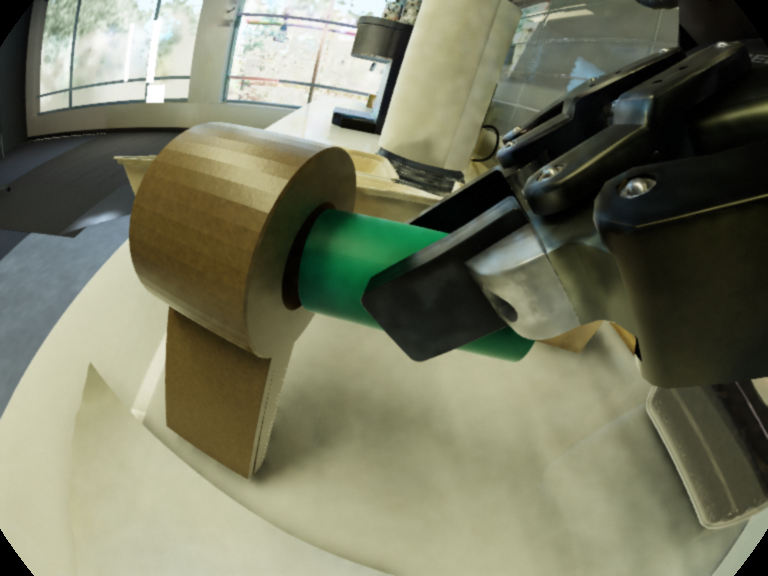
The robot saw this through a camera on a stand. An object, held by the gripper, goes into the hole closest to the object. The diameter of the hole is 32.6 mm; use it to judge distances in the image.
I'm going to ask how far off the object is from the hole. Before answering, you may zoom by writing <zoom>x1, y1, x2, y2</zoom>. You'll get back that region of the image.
<zoom>230, 130, 450, 350</zoom>
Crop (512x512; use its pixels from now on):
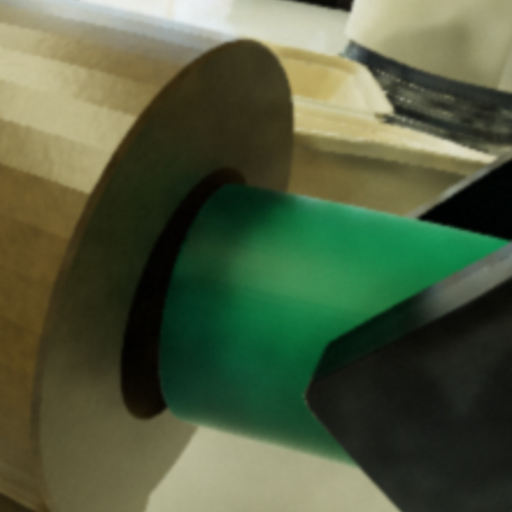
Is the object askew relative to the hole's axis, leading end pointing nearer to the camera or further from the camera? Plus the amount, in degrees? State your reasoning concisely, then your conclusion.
Leading end at [210, 302]
10 mm back along its center line: [288, 320]
If it were straight, that would be at [285, 331]
The difference has a component of 0.3 px nearer to the camera
At about 1.74 px/mm, that's 0.3 / 1.74 = 0.2 mm
Its tail end leans asin(0.2 / 10) = 1° that way, so its leading end points further from the camera
Final answer: further, 1 degree
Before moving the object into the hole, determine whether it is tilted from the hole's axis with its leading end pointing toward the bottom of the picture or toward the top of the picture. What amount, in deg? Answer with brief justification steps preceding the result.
Leading end at [210, 302]
10 mm back along its center line: [288, 320]
If it were straight, that would be at [285, 331]
The difference has a component of 11.1 px toward the top of the picture
At about 8.49 px/mm, that's 11.1 / 8.49 = 1.3 mm
Its tail end leans asin(1.3 / 10) = 7° that way, so its leading end points toward the bottom of the picture
Final answer: down, 7 degrees
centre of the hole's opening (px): [191, 295]
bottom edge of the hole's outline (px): [145, 420]
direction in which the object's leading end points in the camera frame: [-0.97, -0.24, 0.11]
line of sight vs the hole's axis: 70 degrees
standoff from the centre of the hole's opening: 2.6 mm
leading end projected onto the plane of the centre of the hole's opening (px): [191, 295]
